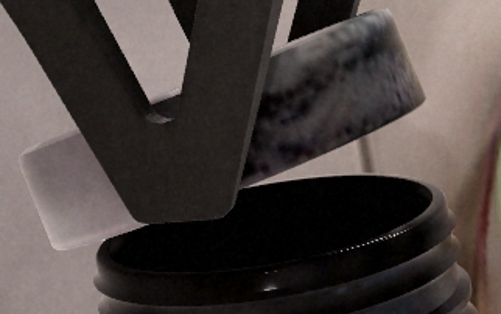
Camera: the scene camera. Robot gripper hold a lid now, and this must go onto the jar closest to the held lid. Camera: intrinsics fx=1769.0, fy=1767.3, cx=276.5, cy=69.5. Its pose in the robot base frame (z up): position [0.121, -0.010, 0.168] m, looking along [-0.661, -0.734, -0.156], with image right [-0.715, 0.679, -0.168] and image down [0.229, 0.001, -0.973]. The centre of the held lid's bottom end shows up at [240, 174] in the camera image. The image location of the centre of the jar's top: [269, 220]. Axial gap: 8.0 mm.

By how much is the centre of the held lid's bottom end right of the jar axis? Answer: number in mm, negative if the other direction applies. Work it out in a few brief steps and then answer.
Leading end at [240, 174], jar at [269, 220]
Gap along the axis ≈ 8.0 mm
Pushed straight on, it lands at [249, 221]
Its miss has a component of 20.3 px left
Scale that way ≈ 6.18 px/mm
Offset = 20.3 / 6.18 = 3.3 mm
Answer: -3.3
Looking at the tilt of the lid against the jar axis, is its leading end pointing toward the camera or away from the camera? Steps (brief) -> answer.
If it were straight, the lid would be seen about 78° from end-on
It's seen about 86° from end-on
Its back end leans 86 - 78 = 8° away from the camera, so its leading end points toward the camera
Answer: toward
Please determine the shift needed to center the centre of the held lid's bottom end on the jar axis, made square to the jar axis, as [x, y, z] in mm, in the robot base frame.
[-1.4, 3.5, 0.0]
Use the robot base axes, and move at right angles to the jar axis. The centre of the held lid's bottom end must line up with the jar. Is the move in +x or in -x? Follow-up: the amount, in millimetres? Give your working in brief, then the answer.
Move right ≈ 3.3 mm, along [-0.76, 0.65, 0.00]
Move away from the camera ≈ -1.8 mm, along [-0.65, -0.76, 0.00]
x: 3.3 × -0.76 + -1.8 × -0.65 = -1.3 mm
Answer: -x, 1.3 mm
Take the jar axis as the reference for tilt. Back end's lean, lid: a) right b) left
b
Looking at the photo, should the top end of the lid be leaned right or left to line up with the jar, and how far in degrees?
Right, 12°
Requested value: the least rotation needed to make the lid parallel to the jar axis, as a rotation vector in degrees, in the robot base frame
[-14, -4, 0]
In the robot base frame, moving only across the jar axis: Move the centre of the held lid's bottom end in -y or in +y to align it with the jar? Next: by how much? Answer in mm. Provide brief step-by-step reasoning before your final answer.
Move right ≈ 3.3 mm, along [-0.76, 0.65, 0.00]
Move away from the camera ≈ -1.8 mm, along [-0.65, -0.76, 0.00]
y: 3.3 × 0.65 + -1.8 × -0.76 = 3.5 mm
Answer: +y, 3.5 mm
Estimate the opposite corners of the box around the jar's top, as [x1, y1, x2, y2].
[94, 171, 446, 276]
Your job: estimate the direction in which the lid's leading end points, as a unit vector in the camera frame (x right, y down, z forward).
[0.37, 0.93, 0.02]
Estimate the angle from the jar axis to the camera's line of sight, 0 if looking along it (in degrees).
76°
